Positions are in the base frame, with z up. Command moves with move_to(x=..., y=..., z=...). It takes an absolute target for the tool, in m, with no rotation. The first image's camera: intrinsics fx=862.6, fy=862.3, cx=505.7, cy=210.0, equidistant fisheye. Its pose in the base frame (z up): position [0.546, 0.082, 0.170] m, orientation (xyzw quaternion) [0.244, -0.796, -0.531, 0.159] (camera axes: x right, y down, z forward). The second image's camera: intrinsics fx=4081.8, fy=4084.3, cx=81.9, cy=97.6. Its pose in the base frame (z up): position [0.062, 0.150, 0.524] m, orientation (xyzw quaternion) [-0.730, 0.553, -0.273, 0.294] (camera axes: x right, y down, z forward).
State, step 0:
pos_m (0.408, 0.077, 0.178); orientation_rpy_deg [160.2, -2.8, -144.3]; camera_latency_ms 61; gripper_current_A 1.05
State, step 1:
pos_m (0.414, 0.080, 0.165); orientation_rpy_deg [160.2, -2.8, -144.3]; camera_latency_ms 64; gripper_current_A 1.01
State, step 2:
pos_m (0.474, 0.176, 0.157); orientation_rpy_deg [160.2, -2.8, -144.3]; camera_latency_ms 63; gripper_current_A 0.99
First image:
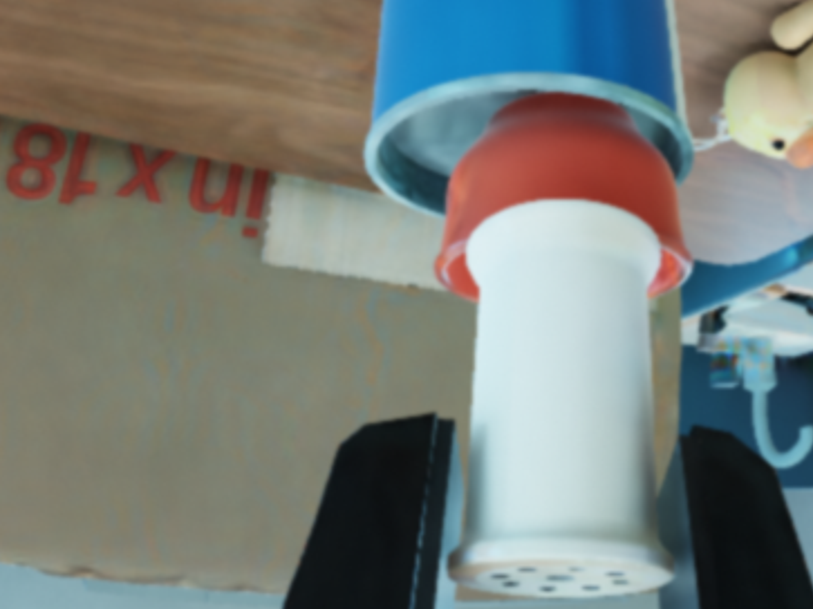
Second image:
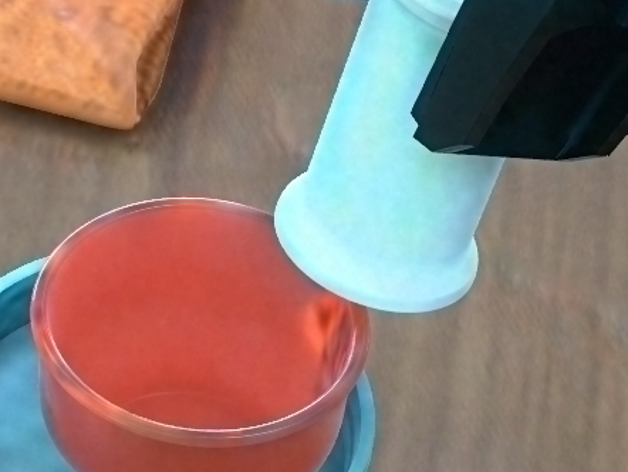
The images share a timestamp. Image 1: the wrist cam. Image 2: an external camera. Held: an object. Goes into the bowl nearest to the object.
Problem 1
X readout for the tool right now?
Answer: 0.474
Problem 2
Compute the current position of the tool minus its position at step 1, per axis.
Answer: (0.060, 0.096, -0.008)
